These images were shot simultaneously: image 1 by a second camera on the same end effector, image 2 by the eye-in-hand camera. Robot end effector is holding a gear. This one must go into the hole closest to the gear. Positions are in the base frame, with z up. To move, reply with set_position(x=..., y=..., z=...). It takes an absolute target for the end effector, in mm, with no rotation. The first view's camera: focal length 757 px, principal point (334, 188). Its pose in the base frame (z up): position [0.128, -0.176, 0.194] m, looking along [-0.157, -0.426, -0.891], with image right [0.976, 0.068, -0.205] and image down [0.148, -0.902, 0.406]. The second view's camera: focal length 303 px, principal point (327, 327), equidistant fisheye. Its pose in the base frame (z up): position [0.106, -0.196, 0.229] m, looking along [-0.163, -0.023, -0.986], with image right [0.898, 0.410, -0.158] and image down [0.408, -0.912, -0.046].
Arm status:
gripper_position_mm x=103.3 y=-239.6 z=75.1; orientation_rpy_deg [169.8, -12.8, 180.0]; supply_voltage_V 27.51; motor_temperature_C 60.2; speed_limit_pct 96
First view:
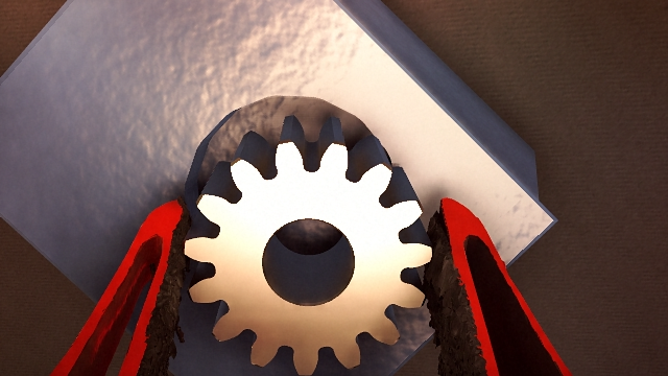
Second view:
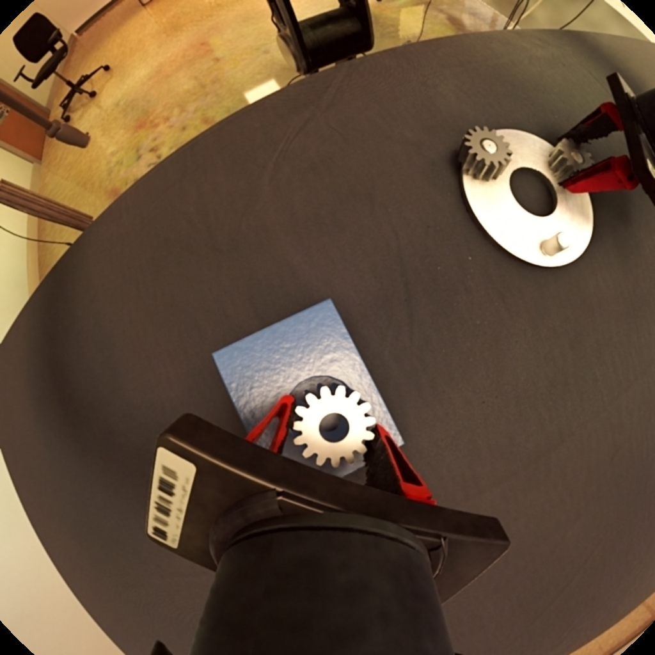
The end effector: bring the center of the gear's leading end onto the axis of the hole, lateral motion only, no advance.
set_position(x=99.1, y=-237.7, z=75.2)
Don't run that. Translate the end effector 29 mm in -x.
set_position(x=74.3, y=-239.6, z=75.1)
